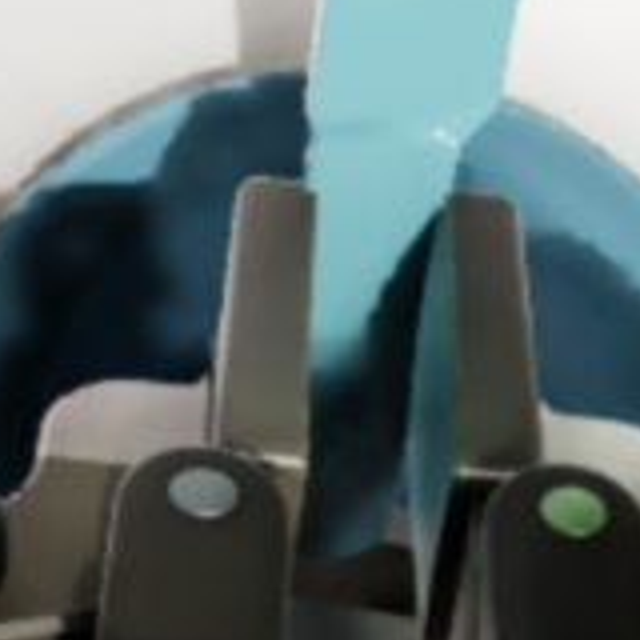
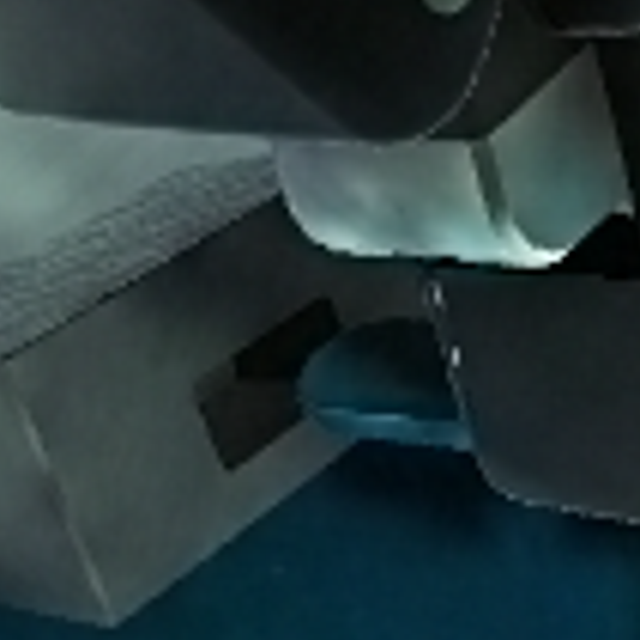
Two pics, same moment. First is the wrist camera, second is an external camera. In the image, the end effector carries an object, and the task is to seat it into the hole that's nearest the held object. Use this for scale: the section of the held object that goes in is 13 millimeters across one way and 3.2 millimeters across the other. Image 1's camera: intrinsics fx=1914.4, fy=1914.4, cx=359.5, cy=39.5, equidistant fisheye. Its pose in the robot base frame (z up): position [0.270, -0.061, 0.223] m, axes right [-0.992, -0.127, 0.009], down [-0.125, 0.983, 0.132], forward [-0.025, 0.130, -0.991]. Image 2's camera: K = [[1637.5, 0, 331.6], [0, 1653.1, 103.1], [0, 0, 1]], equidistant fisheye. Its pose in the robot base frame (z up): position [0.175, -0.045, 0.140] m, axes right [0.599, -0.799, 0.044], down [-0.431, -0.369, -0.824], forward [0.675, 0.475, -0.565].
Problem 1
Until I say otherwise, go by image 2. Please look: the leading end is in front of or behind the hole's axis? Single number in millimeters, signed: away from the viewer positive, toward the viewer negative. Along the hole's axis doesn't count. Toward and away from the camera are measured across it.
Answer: 2

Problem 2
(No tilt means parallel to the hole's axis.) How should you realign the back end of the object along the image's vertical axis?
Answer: Tilt it up

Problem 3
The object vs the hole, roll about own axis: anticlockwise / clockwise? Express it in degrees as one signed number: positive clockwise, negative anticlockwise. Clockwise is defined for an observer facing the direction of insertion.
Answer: -11.4

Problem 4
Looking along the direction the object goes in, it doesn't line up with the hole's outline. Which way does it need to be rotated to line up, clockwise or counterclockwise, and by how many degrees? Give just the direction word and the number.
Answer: clockwise 11.4
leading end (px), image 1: (322, 550)
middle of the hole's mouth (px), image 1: (339, 569)
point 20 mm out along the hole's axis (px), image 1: (361, 453)
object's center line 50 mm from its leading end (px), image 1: (378, 170)
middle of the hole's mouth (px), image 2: (278, 381)
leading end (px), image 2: (316, 368)
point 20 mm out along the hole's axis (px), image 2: (446, 379)
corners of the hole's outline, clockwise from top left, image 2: (189, 384), (328, 290), (360, 377), (225, 476)
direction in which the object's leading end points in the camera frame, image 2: [-0.74, 0.04, 0.67]
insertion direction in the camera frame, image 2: [-0.70, 0.12, 0.70]
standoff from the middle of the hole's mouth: 3 mm
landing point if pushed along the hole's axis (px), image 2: (293, 369)
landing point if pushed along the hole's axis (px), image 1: (319, 566)
